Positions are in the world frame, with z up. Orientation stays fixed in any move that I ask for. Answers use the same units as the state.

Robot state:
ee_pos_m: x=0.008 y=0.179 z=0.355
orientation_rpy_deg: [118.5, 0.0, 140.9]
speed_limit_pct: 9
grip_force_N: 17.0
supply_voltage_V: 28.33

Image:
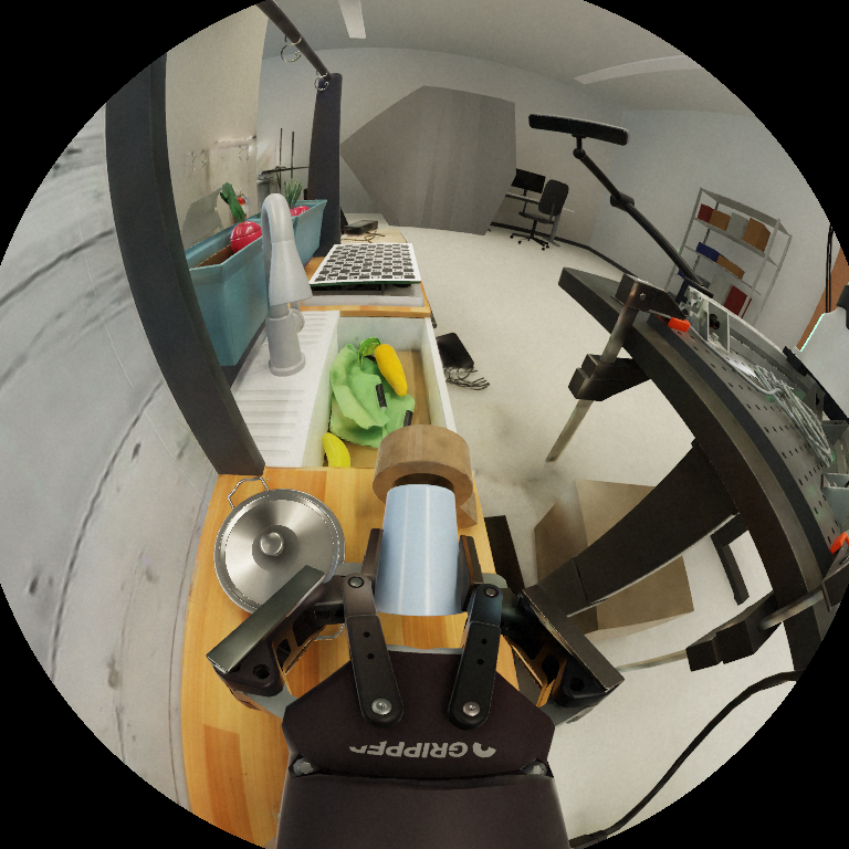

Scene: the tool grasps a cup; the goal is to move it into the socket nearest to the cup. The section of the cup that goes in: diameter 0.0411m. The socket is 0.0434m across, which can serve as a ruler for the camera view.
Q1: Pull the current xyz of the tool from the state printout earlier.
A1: x=0.008 y=0.179 z=0.355

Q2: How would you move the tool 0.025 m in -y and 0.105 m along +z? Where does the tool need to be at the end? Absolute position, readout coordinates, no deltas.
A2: x=0.008 y=0.154 z=0.460
